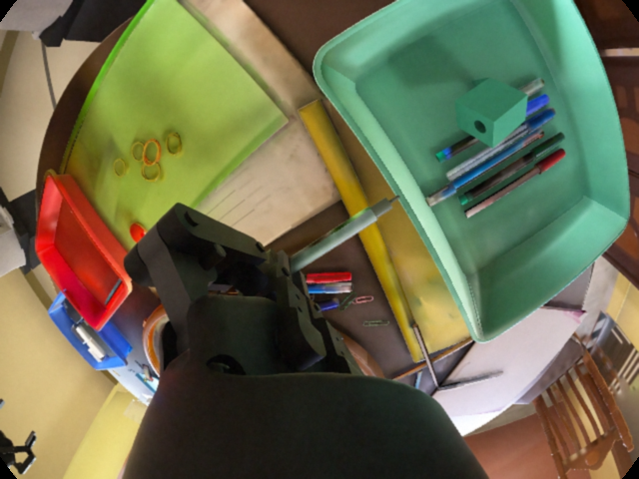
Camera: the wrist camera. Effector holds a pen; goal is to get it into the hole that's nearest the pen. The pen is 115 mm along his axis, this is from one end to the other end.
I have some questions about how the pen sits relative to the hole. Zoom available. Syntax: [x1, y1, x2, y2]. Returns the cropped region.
[350, 80, 550, 280]
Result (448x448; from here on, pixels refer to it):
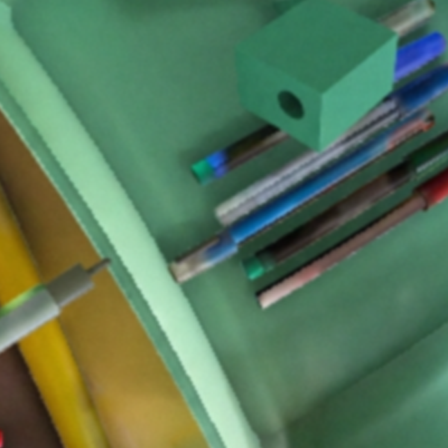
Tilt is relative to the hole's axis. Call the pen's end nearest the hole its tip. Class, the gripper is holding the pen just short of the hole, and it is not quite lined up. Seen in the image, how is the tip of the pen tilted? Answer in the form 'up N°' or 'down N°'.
down 4°
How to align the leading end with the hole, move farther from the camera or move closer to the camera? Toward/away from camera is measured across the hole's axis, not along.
farther
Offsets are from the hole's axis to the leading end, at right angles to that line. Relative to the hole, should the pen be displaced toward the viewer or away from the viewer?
Away from the viewer
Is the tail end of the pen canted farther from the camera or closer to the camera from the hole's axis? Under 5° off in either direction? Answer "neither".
farther
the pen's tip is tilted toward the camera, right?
yes
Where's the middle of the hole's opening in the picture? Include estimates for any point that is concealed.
(290, 105)
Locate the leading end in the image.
(111, 259)
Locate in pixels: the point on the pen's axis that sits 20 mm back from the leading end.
(46, 300)
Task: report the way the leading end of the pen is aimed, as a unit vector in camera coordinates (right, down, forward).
[0.82, -0.53, -0.23]
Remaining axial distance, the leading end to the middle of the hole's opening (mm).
79.3 mm
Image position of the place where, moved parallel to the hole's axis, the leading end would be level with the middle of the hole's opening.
(302, 109)
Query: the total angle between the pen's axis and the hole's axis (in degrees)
10
